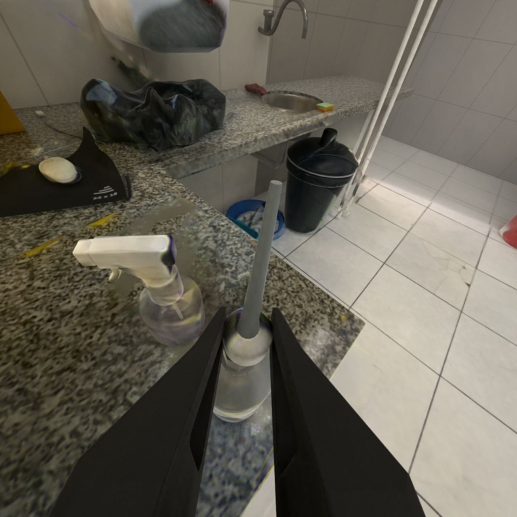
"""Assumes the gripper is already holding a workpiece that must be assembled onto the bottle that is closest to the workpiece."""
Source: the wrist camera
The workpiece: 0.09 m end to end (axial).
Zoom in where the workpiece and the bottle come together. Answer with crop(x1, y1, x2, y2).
crop(190, 250, 320, 380)
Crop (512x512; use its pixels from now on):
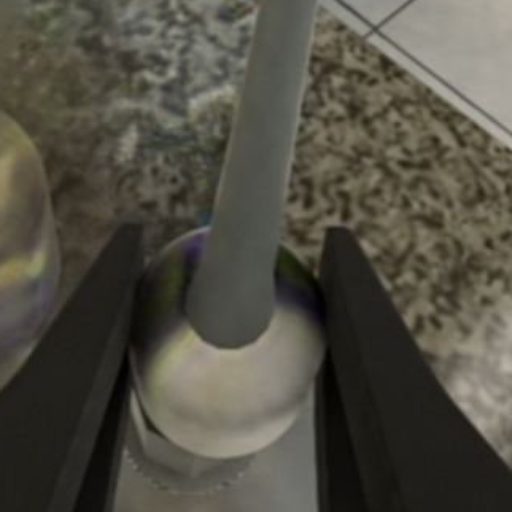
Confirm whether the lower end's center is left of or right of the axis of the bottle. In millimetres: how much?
3.5 mm right
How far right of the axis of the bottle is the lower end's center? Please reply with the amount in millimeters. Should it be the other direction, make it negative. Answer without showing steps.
3.5
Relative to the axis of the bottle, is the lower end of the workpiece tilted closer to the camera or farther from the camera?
farther
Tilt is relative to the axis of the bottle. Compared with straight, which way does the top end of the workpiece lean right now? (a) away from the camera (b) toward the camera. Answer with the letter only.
b
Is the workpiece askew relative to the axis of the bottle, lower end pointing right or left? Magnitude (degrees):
1.1° right
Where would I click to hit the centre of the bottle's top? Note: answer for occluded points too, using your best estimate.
[197, 379]
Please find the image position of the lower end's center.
[224, 360]
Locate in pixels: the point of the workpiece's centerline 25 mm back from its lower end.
[231, 300]
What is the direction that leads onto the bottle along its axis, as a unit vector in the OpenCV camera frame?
[-0.10, 0.64, 0.76]
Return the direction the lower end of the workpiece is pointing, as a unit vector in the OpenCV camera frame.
[-0.08, 0.59, 0.80]
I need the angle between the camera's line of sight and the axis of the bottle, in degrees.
18.3
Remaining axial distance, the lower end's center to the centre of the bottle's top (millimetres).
9.7 mm
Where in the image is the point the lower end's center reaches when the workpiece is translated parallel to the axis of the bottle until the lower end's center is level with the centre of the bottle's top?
[220, 383]
